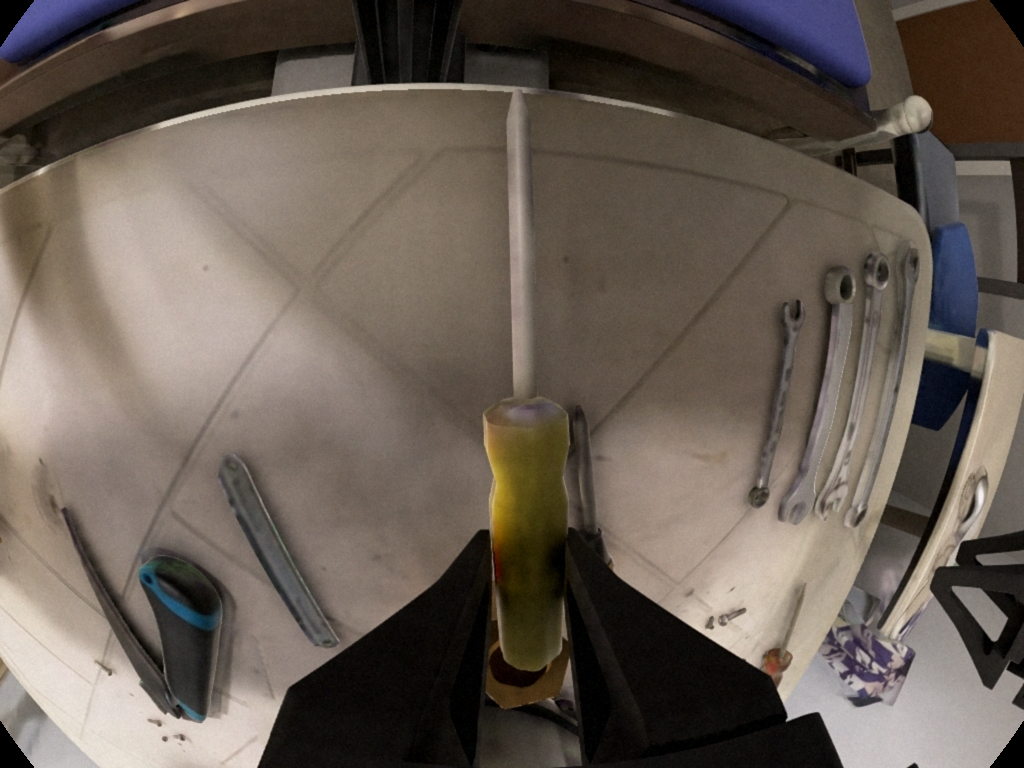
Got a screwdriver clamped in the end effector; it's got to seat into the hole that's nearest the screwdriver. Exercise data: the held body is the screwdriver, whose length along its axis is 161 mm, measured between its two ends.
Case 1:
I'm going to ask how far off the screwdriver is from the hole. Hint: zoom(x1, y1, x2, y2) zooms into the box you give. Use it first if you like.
zoom(360, 438, 690, 768)
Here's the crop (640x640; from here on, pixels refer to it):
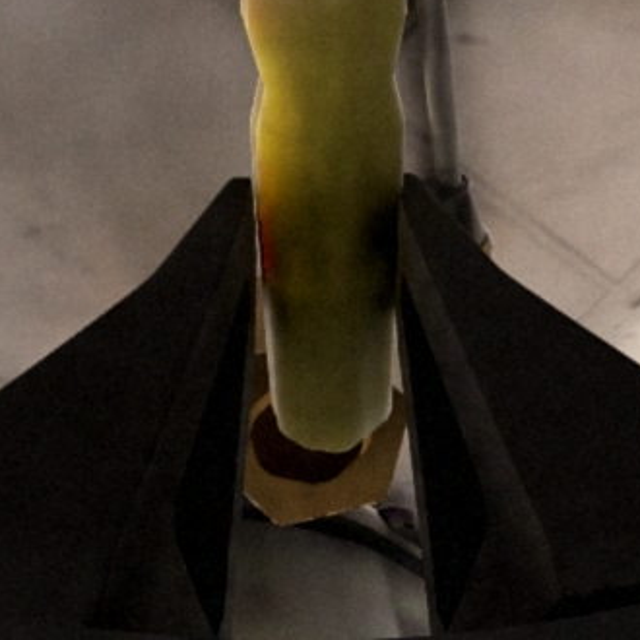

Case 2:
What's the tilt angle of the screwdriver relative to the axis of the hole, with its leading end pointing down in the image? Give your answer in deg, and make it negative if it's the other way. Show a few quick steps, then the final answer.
Leading end at (331,426)
50 mm back along its center line: (330,201)
If it were straight, that would be at (358,374)
The difference has a component of 189.2 px up in the image
At about 7.37 px/mm, that's 189.2 / 7.37 = 25.7 mm
Its tail end leans asin(25.7 / 50) = 31° that way, so its leading end points down in the image
Answer: 31

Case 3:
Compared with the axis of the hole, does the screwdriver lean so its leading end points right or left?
Right

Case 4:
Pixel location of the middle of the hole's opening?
(309,428)

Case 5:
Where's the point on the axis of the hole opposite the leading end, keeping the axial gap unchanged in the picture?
(310,426)

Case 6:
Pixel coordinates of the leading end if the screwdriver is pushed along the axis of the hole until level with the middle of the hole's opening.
(330,428)
